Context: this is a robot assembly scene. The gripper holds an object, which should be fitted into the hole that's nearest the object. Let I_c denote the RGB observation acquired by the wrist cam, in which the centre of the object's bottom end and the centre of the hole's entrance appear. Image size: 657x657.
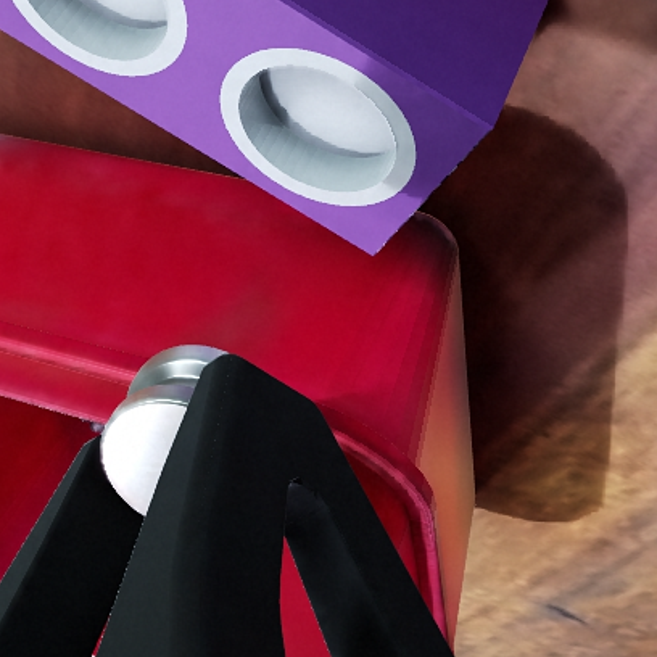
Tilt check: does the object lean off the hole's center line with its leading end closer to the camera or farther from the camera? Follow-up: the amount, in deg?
25° farther
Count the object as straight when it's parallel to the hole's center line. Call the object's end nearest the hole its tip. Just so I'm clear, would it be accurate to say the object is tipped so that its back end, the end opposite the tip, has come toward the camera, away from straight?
Yes
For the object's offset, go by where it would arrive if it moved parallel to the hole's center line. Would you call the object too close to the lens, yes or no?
No
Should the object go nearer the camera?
Yes
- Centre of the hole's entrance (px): [315, 131]
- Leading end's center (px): [205, 408]
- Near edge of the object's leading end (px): [235, 353]
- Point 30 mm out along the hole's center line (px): [213, 317]
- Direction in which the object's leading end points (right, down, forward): [0.23, -0.46, 0.86]
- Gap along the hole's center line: 37.2 mm
